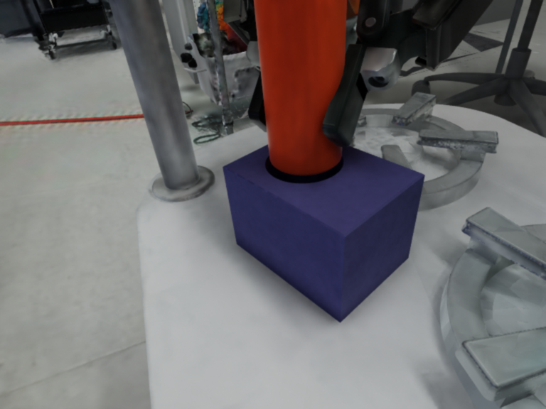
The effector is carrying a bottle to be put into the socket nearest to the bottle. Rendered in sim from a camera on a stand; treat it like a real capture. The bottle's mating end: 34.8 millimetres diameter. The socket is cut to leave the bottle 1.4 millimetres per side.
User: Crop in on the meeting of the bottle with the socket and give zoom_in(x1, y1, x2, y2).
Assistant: zoom_in(150, 0, 460, 310)
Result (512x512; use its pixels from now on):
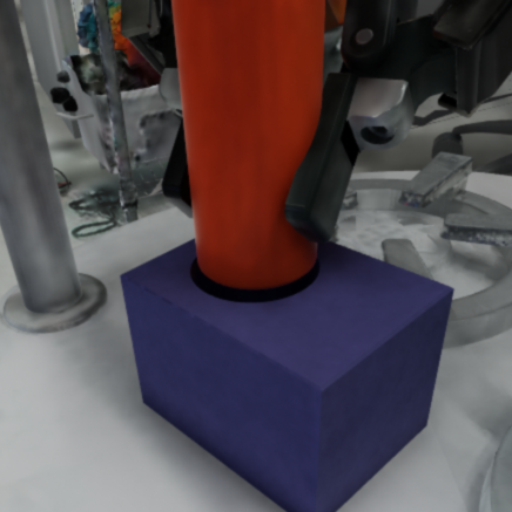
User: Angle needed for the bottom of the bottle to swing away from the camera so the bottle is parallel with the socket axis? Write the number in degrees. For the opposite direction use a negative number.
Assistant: -0.2
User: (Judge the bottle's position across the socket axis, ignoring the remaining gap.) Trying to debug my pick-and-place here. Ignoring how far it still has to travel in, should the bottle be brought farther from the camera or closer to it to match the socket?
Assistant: Closer
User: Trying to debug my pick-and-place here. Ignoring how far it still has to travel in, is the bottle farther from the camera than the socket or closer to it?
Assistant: Farther
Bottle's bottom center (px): (256, 259)
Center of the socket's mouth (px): (254, 266)
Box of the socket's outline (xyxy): [190, 236, 319, 302]
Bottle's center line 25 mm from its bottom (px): (254, 179)
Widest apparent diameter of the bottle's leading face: 118 px
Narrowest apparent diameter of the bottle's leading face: 60 px
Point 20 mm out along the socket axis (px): (252, 203)
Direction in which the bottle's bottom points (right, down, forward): [0.08, 0.79, 0.60]
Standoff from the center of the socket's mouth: 0.9 mm
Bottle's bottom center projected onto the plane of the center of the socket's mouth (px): (256, 262)
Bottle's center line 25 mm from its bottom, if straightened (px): (254, 178)
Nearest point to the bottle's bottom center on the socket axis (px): (254, 264)
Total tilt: 0.4°
